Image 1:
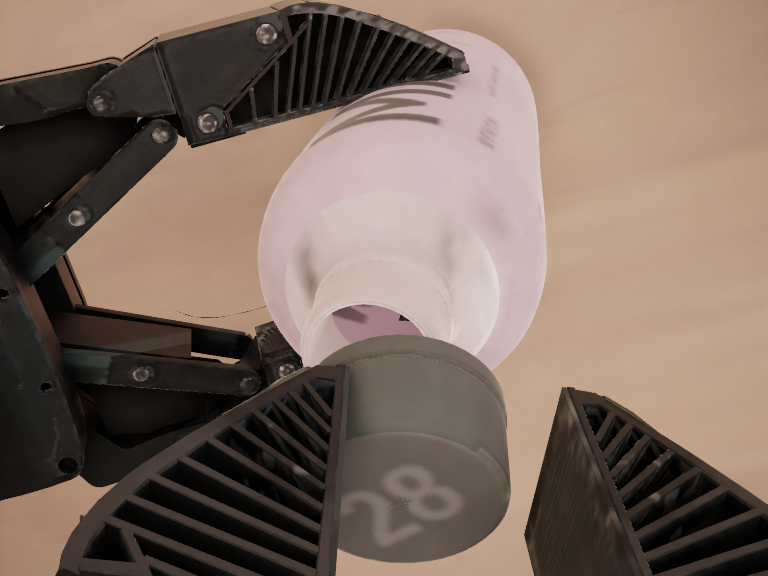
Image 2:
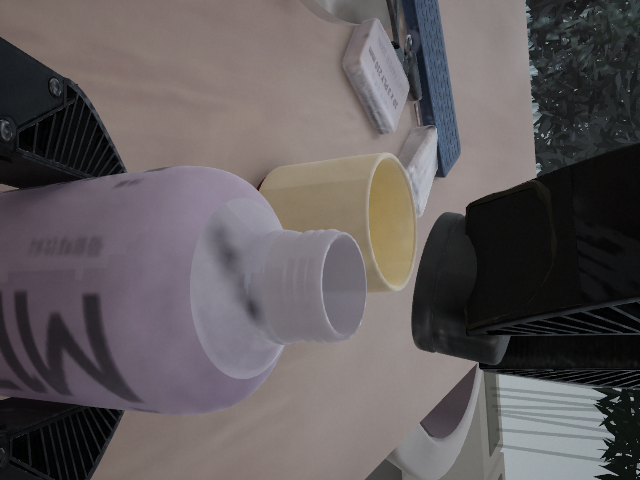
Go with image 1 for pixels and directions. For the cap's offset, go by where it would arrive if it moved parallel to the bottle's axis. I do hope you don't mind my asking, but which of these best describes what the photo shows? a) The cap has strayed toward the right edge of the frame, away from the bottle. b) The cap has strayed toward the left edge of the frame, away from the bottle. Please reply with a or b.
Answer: a
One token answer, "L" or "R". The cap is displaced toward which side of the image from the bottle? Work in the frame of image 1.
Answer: R
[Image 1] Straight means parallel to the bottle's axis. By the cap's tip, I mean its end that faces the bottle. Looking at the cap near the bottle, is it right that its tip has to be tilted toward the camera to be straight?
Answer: No
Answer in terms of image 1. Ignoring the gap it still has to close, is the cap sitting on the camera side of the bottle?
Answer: Yes
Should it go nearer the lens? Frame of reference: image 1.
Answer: No
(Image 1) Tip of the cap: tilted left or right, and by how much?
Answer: Left by 9°
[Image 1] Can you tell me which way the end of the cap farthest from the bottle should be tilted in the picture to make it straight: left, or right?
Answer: Left
